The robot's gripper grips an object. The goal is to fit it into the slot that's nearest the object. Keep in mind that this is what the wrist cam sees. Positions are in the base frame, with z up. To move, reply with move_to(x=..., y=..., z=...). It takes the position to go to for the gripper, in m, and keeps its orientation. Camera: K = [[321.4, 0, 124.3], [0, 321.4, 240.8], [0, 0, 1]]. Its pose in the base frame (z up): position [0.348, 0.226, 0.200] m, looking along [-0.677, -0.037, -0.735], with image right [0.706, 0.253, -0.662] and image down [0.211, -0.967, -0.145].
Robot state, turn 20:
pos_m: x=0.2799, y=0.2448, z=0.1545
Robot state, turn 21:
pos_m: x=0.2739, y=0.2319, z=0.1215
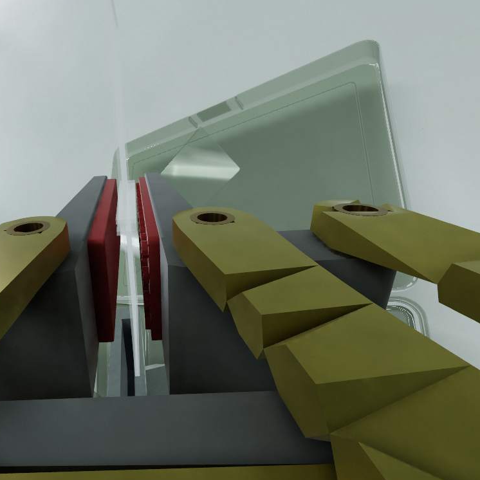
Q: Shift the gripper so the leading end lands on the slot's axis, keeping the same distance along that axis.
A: move_to(x=0.2619, y=0.2339, z=0.1178)
